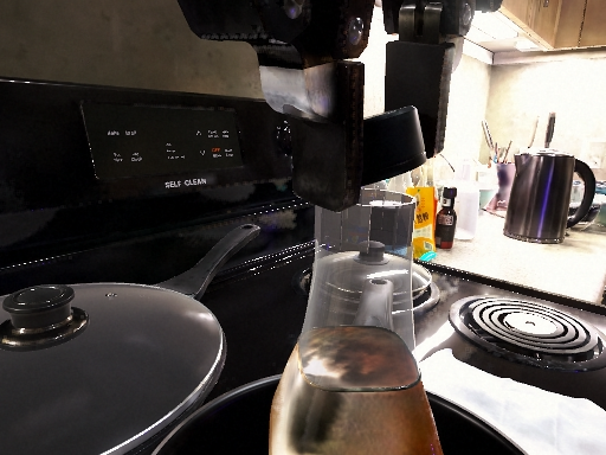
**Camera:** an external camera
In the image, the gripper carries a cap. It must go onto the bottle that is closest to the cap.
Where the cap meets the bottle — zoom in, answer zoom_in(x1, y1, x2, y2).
zoom_in(270, 90, 470, 290)
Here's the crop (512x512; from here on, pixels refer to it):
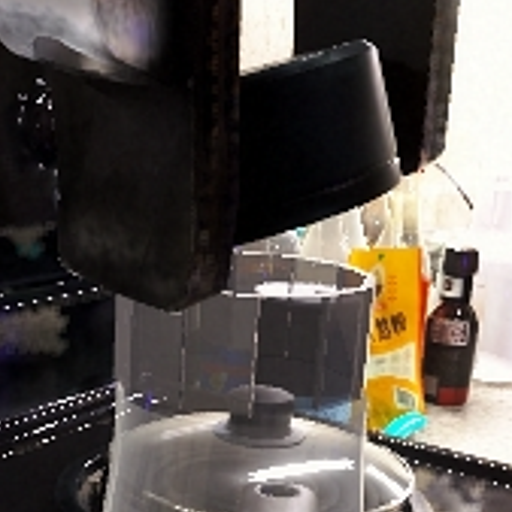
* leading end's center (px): (250, 225)
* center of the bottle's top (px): (246, 271)
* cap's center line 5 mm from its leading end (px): (242, 188)
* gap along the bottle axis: 6.2 mm
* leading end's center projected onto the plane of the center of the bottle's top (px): (247, 271)

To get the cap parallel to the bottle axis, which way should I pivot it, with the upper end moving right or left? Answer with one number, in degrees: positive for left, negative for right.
-17

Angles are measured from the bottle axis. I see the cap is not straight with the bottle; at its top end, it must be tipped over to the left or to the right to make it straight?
It must be tipped to the right.

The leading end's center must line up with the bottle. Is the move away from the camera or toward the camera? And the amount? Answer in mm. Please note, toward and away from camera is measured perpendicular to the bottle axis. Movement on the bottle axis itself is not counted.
Hard to tell from this view: somewhere between 9.0 mm toward and 2.0 mm away. A closer look or another angle would help.
